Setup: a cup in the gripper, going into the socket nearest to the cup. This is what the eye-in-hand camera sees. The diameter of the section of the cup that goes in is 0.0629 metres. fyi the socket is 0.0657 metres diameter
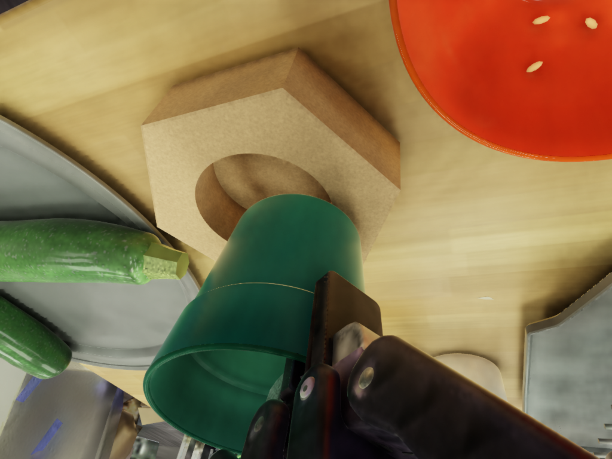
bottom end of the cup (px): [298, 241]
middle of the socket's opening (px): [264, 211]
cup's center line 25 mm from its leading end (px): [290, 280]
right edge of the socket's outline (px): [331, 230]
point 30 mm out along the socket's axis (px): [247, 262]
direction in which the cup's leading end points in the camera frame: [0.12, -0.64, 0.76]
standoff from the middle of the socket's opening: 5 mm
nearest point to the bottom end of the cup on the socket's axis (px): [261, 219]
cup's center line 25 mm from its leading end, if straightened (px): [288, 284]
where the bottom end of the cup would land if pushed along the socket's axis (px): [300, 233]

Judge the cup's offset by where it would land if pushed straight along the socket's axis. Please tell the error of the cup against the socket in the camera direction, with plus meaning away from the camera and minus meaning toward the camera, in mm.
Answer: +8 mm

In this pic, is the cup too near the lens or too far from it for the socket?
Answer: Too far

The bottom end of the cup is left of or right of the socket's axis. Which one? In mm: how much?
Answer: 19 mm right

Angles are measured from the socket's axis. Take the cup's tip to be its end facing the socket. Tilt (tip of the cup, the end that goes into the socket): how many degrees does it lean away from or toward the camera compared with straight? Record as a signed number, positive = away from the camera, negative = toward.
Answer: 7°

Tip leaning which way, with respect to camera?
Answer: Away from the camera.
